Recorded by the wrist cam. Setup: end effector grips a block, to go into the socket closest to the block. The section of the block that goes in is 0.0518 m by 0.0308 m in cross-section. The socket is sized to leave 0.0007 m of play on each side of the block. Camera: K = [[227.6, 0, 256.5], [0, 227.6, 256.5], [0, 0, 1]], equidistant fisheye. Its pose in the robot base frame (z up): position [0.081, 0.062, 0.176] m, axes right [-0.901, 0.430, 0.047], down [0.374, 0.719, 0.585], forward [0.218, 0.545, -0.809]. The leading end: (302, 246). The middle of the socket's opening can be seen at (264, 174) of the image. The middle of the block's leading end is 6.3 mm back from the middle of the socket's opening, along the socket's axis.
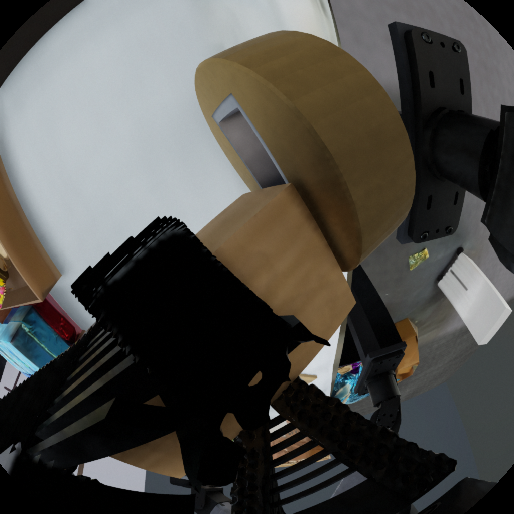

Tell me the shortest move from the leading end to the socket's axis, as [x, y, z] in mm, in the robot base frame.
[8.0, -24.5, -15.4]
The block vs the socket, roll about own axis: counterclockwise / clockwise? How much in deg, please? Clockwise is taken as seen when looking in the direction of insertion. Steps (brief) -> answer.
Across its leading end, its midline runs from (264, 187) to (329, 292)
Matched to the socket, that would run from (268, 187) to (324, 290)
So it's rolled about 6° counterclockwise
So: 6° counterclockwise
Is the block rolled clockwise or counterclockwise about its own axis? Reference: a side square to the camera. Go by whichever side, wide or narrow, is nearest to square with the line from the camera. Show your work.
Across its leading end, its midline runs from (264, 187) to (329, 292)
Square to the camera, that would run from (251, 201) to (351, 294)
So it's rolled about 33° clockwise
So: Clockwise
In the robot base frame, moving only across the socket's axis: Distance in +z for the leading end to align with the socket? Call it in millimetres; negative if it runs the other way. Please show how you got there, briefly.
Move down in the image ≈ -29.8 mm, along [-0.24, 0.88, 0.41]
Move away from the camera ≈ 3.8 mm, along [0.26, 0.47, -0.85]
z: -29.8 × 0.41 + 3.8 × -0.85 = -15.4 mm
So: -15.4
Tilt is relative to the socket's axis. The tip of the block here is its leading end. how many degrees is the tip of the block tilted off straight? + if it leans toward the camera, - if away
-15°
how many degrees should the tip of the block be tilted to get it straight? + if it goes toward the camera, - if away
+15°
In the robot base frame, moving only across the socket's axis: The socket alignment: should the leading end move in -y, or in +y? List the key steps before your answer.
Move down in the image ≈ -29.8 mm, along [-0.24, 0.88, 0.41]
Move away from the camera ≈ 3.8 mm, along [0.26, 0.47, -0.85]
y: -29.8 × 0.88 + 3.8 × 0.47 = -24.4 mm
So: -y
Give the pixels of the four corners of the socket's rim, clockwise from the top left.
(217, 123), (237, 106), (316, 238), (280, 217)
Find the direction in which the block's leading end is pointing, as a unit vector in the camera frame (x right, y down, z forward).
[0.68, -0.68, 0.27]
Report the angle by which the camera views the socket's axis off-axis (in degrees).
75
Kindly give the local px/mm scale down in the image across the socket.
2.6
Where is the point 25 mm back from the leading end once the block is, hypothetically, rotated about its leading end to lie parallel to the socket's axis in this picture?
(247, 289)
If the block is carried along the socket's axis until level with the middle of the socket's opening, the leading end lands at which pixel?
(315, 236)
